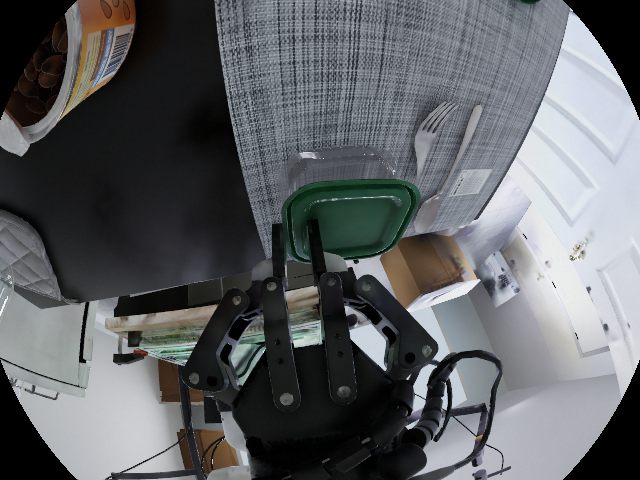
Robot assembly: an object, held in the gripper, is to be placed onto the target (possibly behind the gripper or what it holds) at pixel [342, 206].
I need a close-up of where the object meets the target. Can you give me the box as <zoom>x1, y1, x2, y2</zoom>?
<zoom>240, 70, 470, 300</zoom>
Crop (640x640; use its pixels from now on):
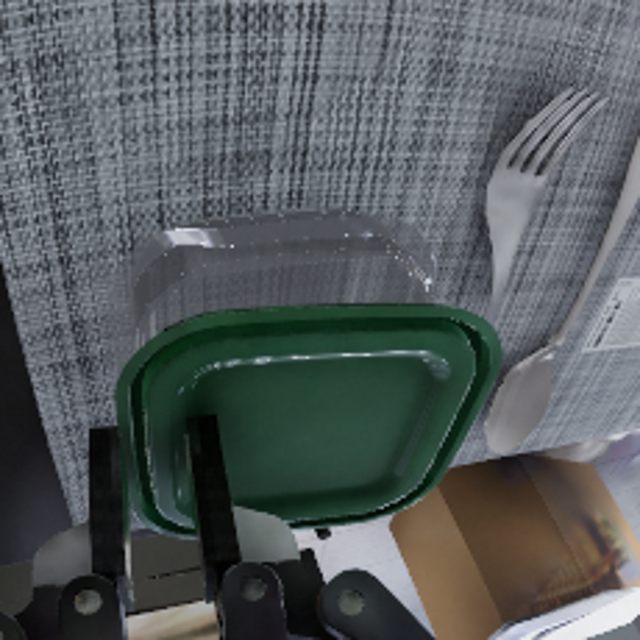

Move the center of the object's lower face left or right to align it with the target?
right

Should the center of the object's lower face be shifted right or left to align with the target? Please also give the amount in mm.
right, 1.3 mm

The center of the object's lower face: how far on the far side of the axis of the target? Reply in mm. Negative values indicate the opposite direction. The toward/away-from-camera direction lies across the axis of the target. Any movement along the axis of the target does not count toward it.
-6.9

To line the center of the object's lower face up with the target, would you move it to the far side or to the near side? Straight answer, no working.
far side

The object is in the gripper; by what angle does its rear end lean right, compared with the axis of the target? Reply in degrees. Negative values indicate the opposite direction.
-7

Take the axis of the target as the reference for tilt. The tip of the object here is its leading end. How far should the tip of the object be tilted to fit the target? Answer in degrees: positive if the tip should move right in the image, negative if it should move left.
-7°

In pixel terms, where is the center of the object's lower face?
[302, 429]

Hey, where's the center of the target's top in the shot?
[286, 378]

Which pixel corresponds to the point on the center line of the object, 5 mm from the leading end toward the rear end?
[306, 445]

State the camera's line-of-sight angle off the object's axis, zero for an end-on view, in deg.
55°

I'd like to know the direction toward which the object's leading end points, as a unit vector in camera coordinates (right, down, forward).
[-0.13, -0.83, 0.55]

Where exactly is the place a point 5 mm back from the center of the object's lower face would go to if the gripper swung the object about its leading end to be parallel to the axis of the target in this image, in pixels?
[308, 444]

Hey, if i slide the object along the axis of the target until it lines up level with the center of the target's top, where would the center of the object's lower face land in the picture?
[275, 365]
